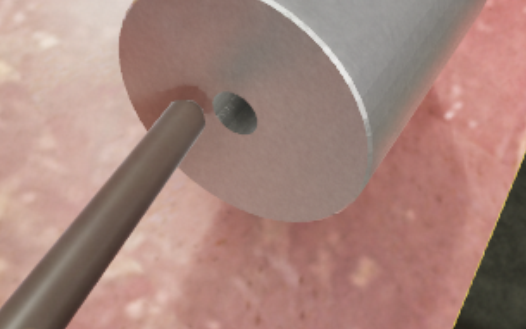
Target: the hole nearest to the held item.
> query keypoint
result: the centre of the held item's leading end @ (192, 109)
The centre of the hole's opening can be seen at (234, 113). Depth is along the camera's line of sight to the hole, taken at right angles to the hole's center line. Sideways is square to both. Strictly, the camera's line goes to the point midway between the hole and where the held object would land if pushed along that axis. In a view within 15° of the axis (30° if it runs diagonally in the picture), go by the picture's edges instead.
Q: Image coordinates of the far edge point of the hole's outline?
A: (223, 125)
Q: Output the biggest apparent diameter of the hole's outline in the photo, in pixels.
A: 52 px
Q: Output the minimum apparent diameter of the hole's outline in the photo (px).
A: 33 px
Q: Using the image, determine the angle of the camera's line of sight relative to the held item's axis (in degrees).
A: 49°
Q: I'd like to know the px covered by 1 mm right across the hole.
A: 6.0
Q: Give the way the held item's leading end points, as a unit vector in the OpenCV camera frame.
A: [0.41, -0.65, 0.64]
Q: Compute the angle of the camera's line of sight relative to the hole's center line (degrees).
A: 51°
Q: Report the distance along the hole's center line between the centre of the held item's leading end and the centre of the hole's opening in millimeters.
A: 4 mm
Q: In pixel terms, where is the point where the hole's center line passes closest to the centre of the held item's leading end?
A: (220, 129)
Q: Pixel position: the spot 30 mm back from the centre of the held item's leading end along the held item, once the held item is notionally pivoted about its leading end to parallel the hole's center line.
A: (72, 231)
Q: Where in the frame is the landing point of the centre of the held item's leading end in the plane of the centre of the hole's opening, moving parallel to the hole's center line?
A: (207, 94)
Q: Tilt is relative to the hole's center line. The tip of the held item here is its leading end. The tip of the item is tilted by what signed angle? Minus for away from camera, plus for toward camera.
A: -5°
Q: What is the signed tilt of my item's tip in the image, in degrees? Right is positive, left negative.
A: -5°
